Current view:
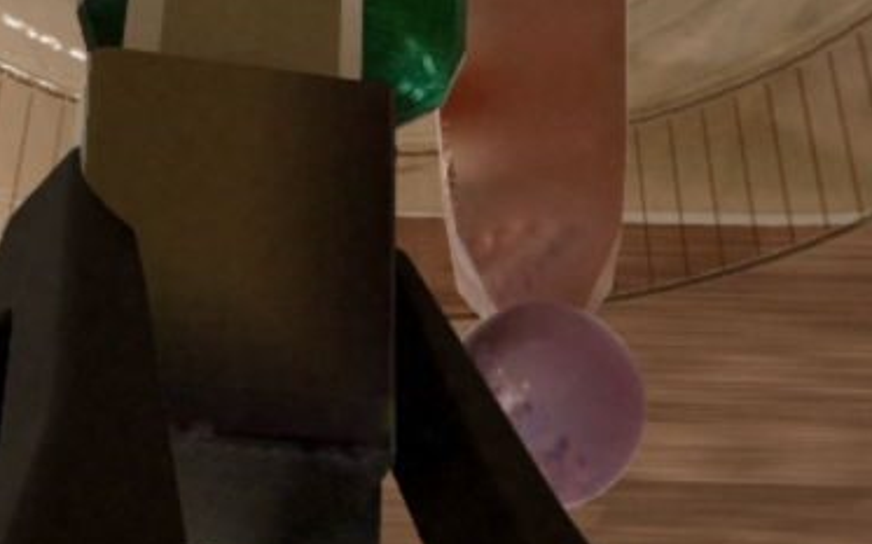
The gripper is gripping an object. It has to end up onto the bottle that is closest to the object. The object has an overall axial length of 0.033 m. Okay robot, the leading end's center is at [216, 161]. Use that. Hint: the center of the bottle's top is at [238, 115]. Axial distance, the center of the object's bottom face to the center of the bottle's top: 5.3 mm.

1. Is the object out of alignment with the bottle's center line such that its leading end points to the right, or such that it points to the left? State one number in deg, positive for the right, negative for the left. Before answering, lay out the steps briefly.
Leading end at [216, 161]
30 mm back along its center line: [205, 460]
If it were straight, that would be at [193, 468]
The difference has a component of 11.1 px to the right
At about 11.9 px/mm, that's 11.1 / 11.9 = 0.9 mm
Its back end leans asin(0.9 / 30) = 2° that way, so its leading end points to the left
Final answer: -2
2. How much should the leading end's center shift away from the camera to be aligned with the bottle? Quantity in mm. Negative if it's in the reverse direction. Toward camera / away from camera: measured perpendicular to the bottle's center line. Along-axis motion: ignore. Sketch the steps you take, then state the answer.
Leading end at [216, 161], bottle at [238, 115]
Gap along the axis ≈ 5.3 mm
Pushed straight on, it lands at [220, 113]
Its miss has a component of 0.3 px nearer to the camera
Scale that way ≈ 5.33 px/mm
Offset = 0.3 / 5.33 = 0.1 mm
Final answer: 0.1
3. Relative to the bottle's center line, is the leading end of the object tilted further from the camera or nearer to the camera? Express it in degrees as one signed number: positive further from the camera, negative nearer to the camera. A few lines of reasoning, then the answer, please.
Leading end at [216, 161]
30 mm back along its center line: [205, 460]
If it were straight, that would be at [193, 468]
The difference has a component of 8.4 px nearer to the camera
At about 3.86 px/mm, that's 8.4 / 3.86 = 2.2 mm
Its back end leans asin(2.2 / 30) = 4° that way, so its leading end points further from the camera
Final answer: 4
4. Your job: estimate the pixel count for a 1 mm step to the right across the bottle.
10.4
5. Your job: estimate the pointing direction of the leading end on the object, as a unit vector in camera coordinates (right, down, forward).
[-0.01, -0.81, 0.58]
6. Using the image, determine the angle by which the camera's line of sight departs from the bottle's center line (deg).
59 degrees
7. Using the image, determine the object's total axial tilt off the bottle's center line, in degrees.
5 degrees
